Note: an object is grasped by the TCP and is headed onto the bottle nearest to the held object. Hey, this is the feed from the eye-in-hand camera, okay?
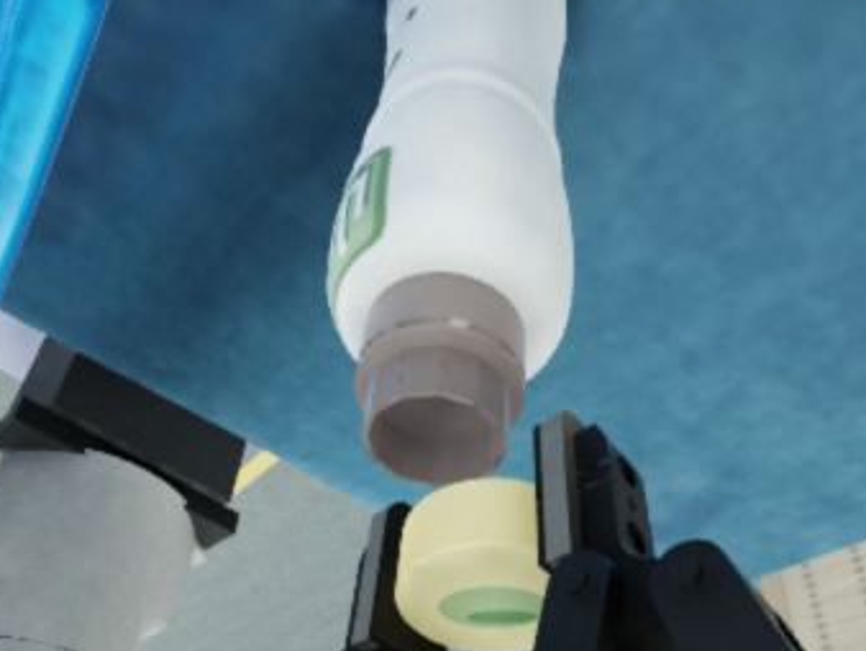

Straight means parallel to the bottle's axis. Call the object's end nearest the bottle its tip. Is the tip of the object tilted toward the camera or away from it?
away

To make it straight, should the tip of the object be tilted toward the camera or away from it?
The tip should be tilted 5° toward the camera.

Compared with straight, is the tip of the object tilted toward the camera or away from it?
The tip is tilted 5° away from the camera.

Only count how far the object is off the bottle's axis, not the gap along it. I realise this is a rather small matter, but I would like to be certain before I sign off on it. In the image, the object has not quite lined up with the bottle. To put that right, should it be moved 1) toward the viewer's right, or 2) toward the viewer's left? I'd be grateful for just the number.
2
